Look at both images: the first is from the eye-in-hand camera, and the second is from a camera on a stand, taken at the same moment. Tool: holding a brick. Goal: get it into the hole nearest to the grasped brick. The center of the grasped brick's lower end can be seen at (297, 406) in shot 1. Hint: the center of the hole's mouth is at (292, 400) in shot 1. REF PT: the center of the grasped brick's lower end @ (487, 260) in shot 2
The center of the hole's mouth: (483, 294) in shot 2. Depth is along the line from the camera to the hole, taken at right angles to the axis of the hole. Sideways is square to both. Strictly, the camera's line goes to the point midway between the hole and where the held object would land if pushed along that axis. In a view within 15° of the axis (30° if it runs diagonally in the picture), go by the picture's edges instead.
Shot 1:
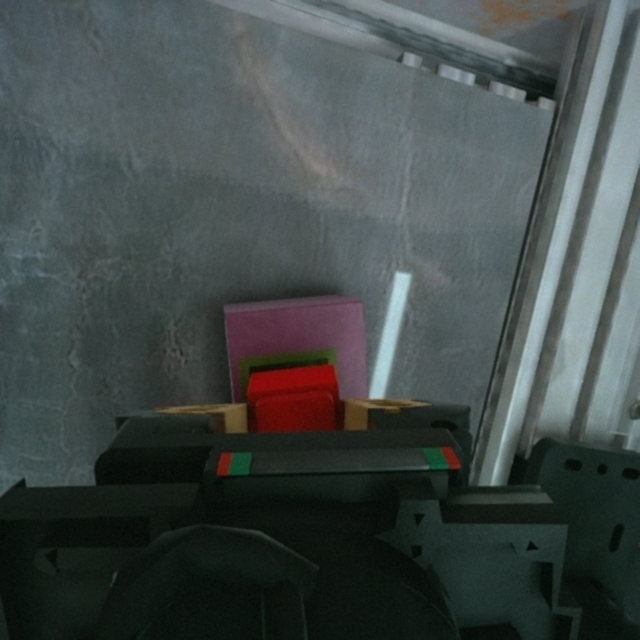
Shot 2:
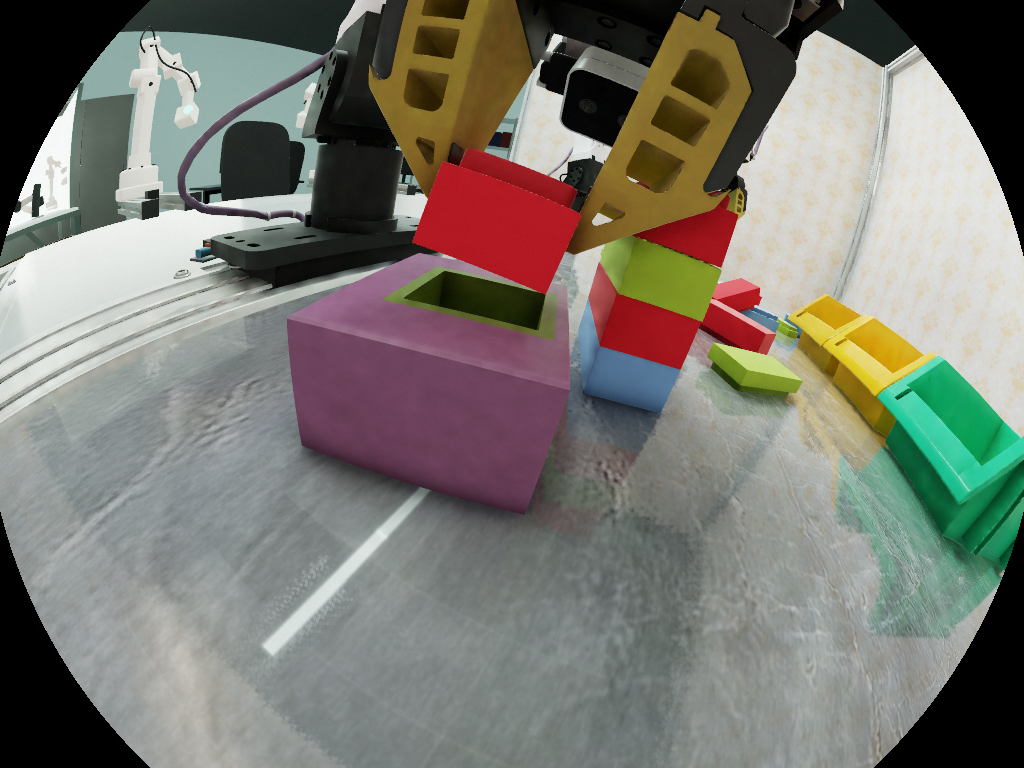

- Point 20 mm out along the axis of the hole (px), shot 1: (300, 416)
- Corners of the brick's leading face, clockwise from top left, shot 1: (251, 373), (333, 364), (341, 438), (262, 448)
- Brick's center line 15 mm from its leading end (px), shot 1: (297, 423)
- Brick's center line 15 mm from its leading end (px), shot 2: (509, 206)
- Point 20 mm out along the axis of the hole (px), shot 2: (498, 220)
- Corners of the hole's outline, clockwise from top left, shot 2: (402, 298), (444, 270), (545, 294), (538, 330)
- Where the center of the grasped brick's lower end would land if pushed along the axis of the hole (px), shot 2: (480, 294)
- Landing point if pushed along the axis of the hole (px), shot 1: (293, 400)
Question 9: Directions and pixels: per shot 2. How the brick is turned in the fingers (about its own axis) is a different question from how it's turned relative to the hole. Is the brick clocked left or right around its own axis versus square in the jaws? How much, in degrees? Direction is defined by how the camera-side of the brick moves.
Right, 6.0°
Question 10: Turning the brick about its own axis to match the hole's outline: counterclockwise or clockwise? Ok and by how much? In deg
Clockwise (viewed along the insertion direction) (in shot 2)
Clockwise, 2.6°
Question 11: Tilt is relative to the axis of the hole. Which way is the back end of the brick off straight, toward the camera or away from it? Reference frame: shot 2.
Away from the camera, by 4.2°.
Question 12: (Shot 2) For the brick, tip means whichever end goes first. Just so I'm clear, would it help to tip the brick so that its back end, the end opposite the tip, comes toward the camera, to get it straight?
Yes
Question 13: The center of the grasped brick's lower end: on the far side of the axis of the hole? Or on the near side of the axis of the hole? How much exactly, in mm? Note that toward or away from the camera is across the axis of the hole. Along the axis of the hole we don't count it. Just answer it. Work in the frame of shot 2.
Near side, 0.1 mm
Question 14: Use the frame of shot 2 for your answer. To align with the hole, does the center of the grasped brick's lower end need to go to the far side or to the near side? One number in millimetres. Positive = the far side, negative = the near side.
0.1
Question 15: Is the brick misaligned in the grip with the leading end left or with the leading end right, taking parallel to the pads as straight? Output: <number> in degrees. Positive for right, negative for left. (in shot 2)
0.2
